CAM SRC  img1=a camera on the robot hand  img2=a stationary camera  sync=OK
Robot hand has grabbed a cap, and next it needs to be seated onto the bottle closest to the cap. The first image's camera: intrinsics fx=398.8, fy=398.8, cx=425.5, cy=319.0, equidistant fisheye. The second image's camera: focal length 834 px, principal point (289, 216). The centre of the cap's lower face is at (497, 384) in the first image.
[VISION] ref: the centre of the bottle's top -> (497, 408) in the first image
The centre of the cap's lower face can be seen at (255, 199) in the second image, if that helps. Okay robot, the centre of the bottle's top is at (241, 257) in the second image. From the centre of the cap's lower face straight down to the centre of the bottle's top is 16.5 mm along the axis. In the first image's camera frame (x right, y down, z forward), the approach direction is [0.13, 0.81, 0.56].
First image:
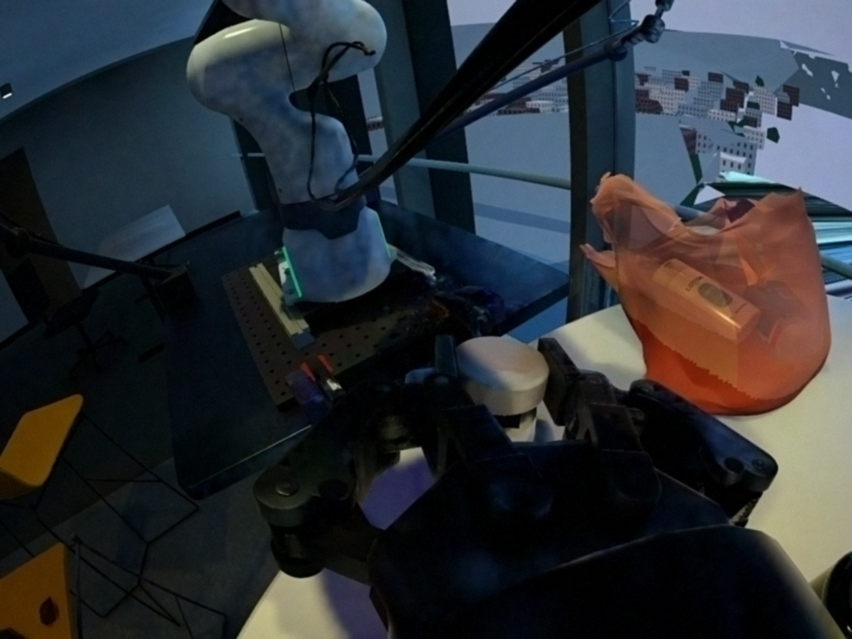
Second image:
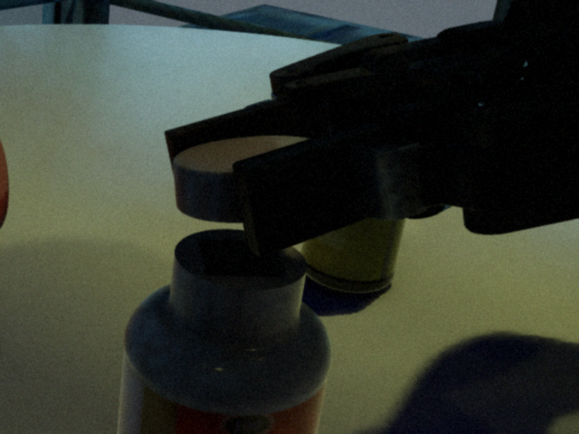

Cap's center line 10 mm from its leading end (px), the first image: (500, 364)
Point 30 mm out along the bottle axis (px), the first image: (496, 357)
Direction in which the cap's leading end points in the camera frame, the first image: [-0.05, 0.89, 0.45]
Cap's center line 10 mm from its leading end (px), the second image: (252, 161)
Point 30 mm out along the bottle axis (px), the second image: (256, 148)
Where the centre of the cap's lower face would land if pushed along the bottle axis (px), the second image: (247, 257)
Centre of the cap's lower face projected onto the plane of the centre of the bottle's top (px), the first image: (497, 411)
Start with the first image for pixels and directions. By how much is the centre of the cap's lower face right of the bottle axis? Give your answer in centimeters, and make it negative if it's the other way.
0.0
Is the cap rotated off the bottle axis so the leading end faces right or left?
Left
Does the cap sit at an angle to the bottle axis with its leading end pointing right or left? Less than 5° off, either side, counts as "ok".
Left
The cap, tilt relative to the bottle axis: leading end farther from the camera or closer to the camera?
Closer
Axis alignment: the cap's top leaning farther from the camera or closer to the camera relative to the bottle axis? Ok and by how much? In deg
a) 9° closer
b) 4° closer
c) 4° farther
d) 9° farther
d
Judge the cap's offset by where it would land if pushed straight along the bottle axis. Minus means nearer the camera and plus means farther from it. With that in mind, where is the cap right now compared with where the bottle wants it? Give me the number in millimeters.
-2 mm
